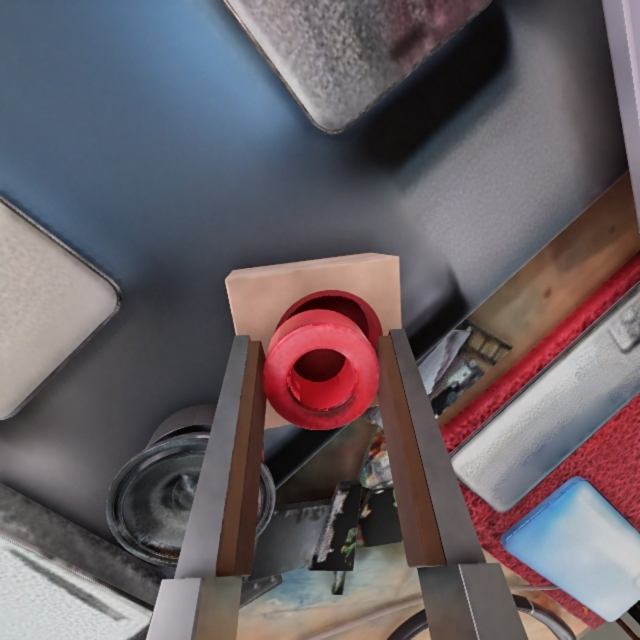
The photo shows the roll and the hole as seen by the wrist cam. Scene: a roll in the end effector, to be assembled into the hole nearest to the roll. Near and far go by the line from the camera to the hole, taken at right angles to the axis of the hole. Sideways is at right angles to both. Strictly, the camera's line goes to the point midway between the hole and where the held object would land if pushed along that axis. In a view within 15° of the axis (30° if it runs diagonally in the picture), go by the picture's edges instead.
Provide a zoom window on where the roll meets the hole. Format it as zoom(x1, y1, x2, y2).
zoom(200, 230, 410, 440)
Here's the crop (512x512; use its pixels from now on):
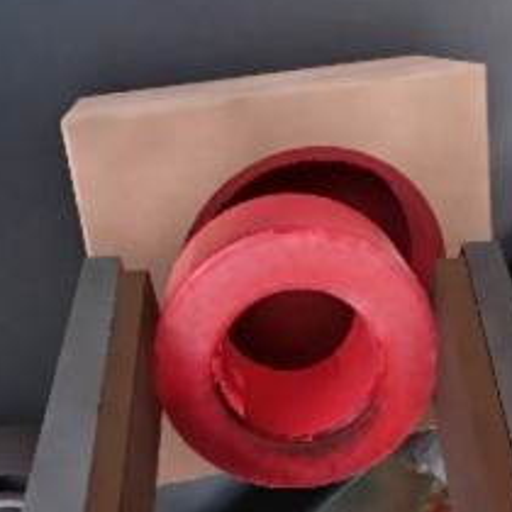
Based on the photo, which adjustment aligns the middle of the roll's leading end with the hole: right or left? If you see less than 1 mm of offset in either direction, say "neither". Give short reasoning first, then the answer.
Leading end at (288, 310), hole at (315, 282)
Gap along the axis ≈ 7.0 mm
Pushed straight in, it lands at (279, 290)
Its miss has a component of 35.7 px left
Scale that way ≈ 7.35 px/mm
Offset = 35.7 / 7.35 = 4.9 mm
So: Right
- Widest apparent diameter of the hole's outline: 249 px
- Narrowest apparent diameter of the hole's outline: 228 px
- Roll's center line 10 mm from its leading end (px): (295, 344)
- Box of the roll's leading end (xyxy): [165, 191, 409, 418]
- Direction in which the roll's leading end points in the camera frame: [-0.07, -0.27, 0.96]
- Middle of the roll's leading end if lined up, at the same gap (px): (327, 301)
